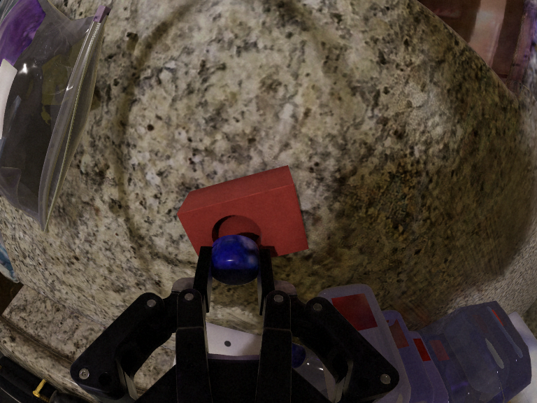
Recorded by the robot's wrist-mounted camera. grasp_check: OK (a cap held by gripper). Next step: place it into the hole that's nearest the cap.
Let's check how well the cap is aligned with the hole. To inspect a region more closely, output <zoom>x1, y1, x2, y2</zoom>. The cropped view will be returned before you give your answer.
<zoom>170, 190, 270, 290</zoom>
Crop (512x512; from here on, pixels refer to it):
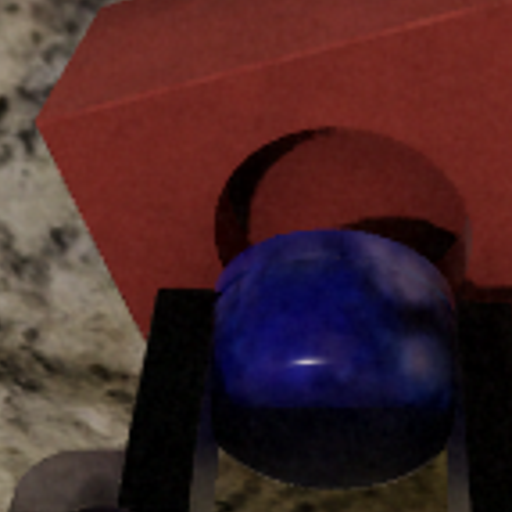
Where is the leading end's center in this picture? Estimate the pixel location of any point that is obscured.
(333, 309)
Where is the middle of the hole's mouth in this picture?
(342, 240)
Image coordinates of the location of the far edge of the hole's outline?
(329, 339)
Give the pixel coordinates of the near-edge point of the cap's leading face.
(346, 229)
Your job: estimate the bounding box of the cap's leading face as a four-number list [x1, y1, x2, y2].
[213, 228, 455, 379]
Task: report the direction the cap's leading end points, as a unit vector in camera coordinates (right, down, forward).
[-0.06, -0.65, 0.76]
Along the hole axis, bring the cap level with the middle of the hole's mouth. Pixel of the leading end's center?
(339, 262)
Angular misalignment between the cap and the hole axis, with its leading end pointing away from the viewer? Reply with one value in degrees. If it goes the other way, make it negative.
-13
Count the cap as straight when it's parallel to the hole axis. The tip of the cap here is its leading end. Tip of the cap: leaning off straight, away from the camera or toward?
Toward
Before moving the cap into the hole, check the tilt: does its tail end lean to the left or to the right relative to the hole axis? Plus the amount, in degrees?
4° right
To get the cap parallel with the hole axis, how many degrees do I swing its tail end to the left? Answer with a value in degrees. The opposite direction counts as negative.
+4
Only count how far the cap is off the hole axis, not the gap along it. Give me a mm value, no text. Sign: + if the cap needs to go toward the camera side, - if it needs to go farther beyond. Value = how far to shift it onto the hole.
3.6
